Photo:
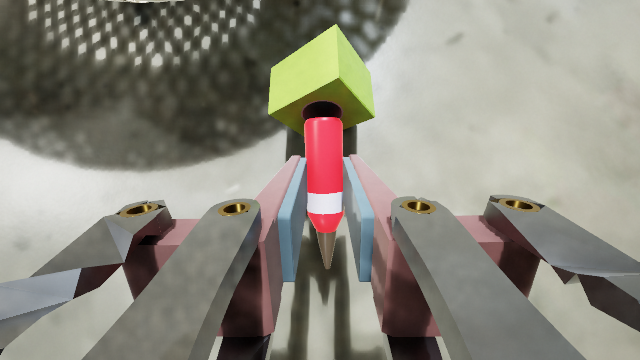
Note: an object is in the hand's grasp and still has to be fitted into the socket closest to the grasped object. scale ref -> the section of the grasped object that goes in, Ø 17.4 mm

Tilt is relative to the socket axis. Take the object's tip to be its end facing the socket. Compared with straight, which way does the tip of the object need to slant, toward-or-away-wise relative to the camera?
Away from the camera
